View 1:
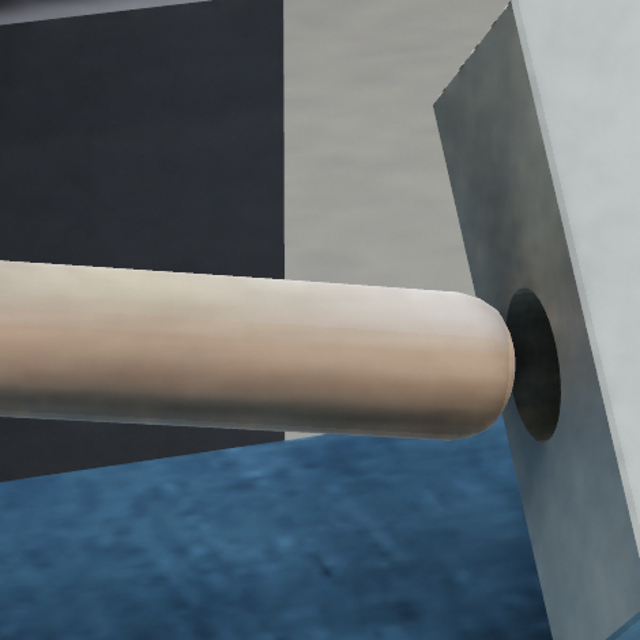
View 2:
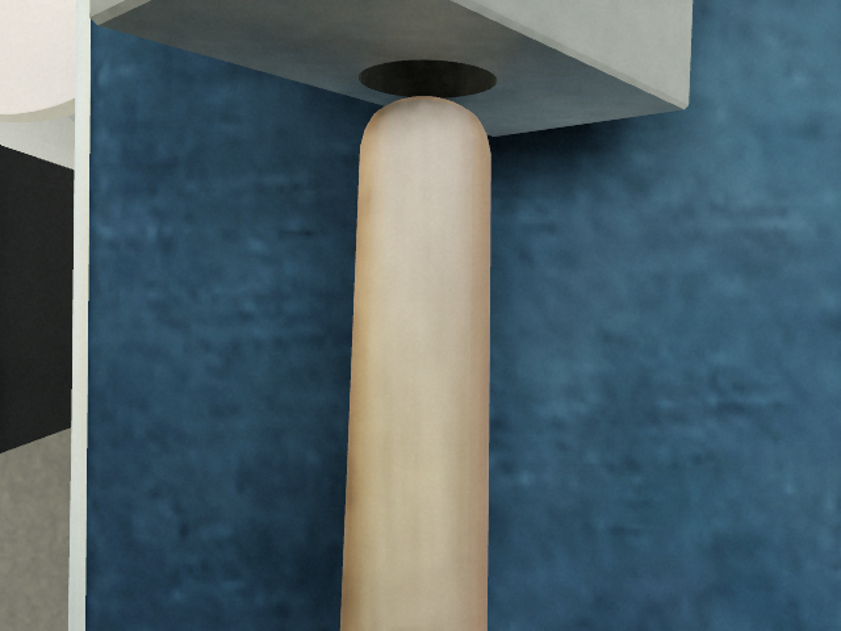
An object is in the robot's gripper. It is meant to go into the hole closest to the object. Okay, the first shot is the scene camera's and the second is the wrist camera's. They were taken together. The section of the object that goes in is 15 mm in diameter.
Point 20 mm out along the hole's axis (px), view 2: (422, 256)
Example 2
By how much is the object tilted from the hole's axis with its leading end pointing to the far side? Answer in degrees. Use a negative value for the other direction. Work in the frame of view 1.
5
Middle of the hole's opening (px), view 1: (532, 364)
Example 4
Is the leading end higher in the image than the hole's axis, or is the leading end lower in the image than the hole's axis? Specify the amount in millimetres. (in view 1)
0.0 mm
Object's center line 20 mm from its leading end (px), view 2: (419, 283)
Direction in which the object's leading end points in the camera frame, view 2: [0.04, -0.99, 0.17]
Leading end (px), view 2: (426, 111)
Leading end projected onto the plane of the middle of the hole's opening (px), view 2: (427, 80)
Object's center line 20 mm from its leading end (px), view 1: (311, 358)
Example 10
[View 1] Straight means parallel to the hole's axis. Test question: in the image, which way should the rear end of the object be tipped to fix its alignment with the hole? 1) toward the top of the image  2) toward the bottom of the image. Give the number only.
2
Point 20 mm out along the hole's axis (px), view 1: (342, 391)
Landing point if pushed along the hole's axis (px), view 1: (532, 364)
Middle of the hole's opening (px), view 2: (427, 80)
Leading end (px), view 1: (499, 369)
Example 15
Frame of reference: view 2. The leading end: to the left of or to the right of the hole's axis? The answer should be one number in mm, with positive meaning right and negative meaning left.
0.0
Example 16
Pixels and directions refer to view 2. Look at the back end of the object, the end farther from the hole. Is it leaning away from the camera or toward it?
Toward it
